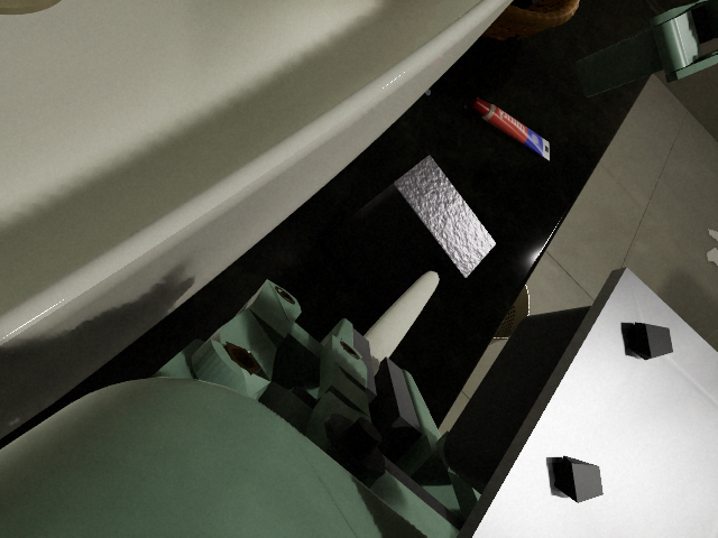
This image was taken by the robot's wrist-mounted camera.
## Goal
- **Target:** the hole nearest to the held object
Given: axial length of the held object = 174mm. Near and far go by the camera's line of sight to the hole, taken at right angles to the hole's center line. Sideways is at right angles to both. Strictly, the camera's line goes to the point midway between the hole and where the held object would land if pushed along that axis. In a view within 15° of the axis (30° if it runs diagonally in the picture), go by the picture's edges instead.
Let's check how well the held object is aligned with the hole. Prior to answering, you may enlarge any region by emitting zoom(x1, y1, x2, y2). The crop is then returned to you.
zoom(400, 230, 520, 350)
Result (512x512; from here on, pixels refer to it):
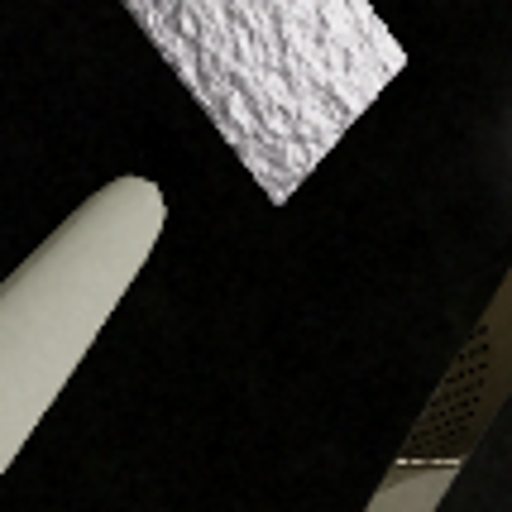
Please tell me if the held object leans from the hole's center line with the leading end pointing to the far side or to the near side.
Near side
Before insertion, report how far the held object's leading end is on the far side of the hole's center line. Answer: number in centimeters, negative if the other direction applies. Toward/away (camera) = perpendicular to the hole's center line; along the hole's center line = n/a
-0.56
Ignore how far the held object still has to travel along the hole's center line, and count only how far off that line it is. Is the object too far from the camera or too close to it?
Too close to the camera, by 5.6 mm.
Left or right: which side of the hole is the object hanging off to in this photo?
right
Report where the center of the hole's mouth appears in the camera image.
(163, 155)
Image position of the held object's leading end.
(151, 185)
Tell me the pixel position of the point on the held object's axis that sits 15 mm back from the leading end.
(65, 291)
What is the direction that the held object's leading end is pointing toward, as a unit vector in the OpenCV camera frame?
[0.60, -0.65, 0.47]
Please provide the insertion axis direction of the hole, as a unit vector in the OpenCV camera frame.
[0.61, -0.55, 0.58]
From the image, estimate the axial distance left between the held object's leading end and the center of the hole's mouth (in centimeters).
0.89
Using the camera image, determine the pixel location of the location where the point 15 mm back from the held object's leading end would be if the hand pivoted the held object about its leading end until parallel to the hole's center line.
(67, 275)
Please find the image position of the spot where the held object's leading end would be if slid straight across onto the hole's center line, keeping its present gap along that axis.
(116, 205)
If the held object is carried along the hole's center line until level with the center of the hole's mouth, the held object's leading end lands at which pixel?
(198, 135)
